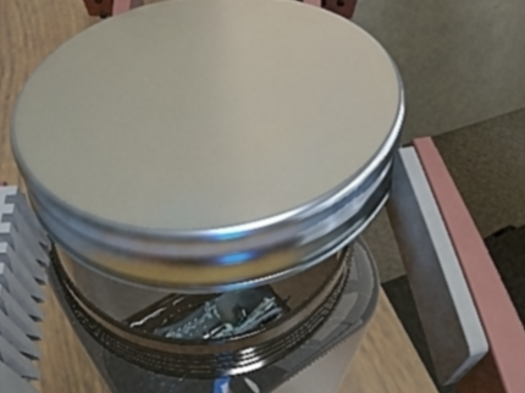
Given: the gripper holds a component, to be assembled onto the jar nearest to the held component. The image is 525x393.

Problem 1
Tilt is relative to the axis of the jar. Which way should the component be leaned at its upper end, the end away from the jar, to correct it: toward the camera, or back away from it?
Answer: Toward the camera
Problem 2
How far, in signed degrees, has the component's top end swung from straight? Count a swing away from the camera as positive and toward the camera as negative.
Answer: +7°
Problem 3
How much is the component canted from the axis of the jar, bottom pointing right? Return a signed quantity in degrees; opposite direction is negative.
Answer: 3
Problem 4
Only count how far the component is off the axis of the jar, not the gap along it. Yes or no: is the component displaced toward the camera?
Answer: No
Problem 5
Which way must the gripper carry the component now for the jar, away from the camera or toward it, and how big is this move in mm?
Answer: Toward the camera, 2.3 mm.
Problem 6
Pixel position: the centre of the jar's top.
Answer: (198, 198)
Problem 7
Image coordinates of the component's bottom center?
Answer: (210, 138)
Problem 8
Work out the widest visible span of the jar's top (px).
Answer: 309
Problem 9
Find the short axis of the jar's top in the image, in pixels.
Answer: 251
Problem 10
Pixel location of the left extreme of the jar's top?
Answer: (45, 206)
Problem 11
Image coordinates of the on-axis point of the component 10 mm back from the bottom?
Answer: (206, 103)
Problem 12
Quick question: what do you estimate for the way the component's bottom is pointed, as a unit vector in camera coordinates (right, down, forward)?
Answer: [0.04, 0.84, 0.55]
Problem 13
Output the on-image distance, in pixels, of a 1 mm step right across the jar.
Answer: 4.1
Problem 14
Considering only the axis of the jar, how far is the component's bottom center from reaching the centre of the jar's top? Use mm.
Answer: 18.4 mm
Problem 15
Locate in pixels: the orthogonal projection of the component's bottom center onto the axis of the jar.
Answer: (193, 148)
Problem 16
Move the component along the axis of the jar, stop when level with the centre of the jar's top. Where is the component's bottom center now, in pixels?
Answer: (214, 189)
